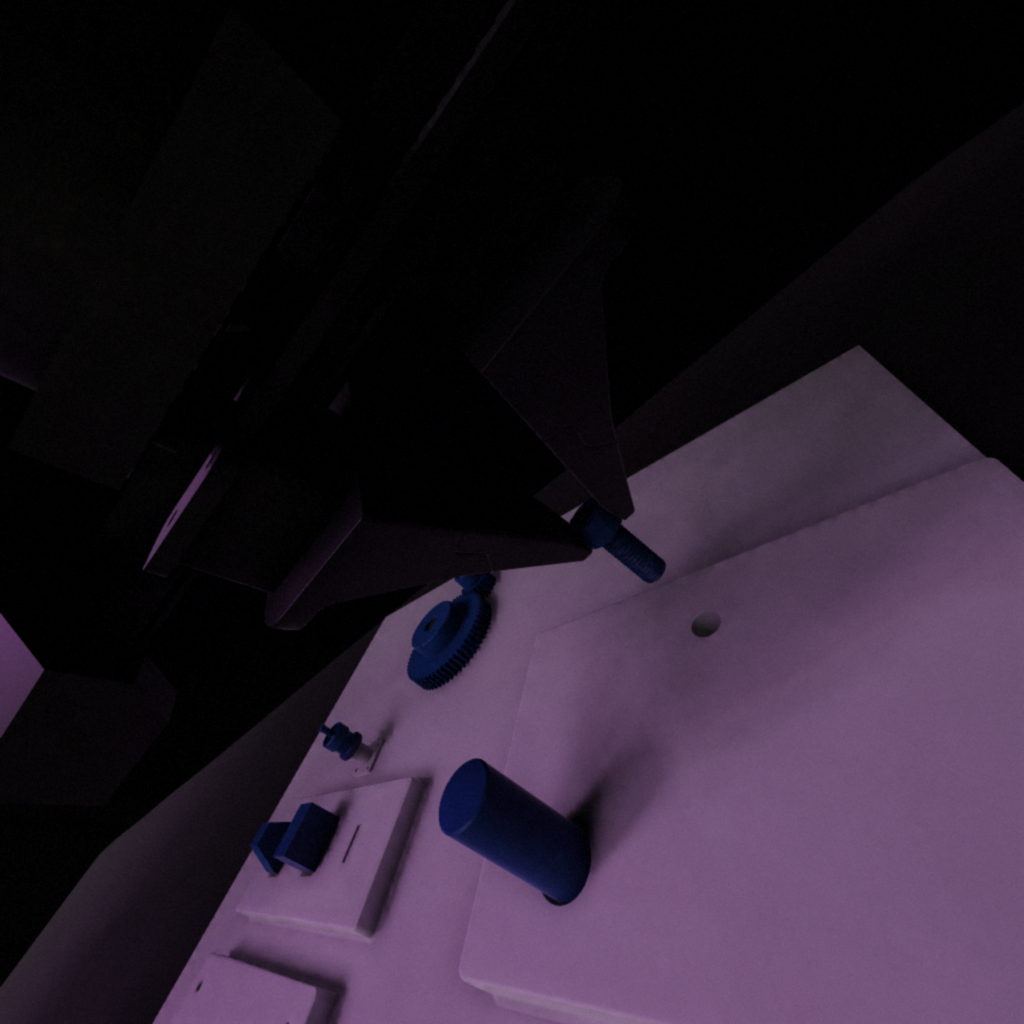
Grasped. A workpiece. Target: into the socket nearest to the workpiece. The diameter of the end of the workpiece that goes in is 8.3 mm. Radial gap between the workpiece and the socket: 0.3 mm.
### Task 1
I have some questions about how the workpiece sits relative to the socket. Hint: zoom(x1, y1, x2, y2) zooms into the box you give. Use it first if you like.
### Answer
zoom(580, 490, 790, 700)
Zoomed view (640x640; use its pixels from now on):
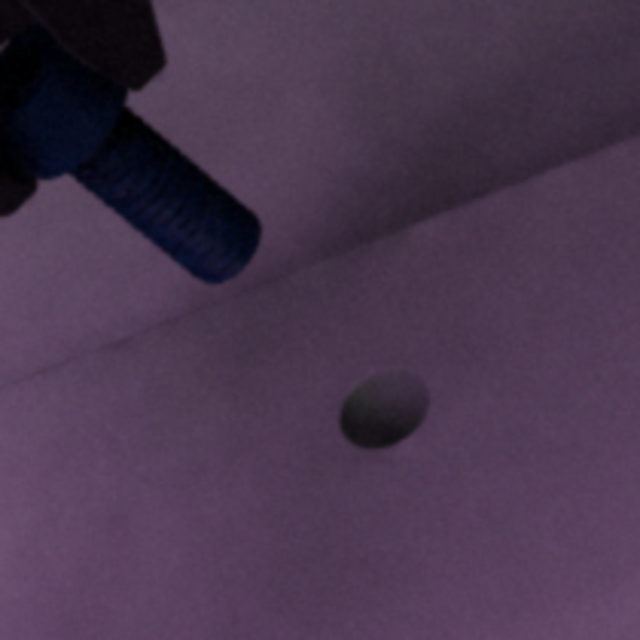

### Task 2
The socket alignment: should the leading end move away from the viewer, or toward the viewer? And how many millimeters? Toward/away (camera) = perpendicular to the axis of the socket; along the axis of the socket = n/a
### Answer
toward, 5 mm

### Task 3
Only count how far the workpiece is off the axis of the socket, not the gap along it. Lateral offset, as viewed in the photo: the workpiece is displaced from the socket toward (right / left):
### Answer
Left

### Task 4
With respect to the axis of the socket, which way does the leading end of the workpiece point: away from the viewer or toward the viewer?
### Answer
toward

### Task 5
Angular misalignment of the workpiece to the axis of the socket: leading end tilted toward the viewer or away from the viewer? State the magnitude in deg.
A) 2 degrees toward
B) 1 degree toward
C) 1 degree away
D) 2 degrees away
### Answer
A

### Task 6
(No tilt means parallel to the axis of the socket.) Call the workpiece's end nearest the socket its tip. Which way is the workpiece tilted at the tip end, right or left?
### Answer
Right

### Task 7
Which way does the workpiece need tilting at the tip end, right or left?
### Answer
Left
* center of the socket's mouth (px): (383, 406)
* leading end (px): (227, 247)
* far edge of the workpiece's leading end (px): (210, 229)
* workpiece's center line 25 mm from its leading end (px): (38, 95)
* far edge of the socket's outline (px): (359, 381)
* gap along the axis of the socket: 22 mm
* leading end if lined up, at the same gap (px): (255, 267)
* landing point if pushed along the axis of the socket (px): (352, 383)
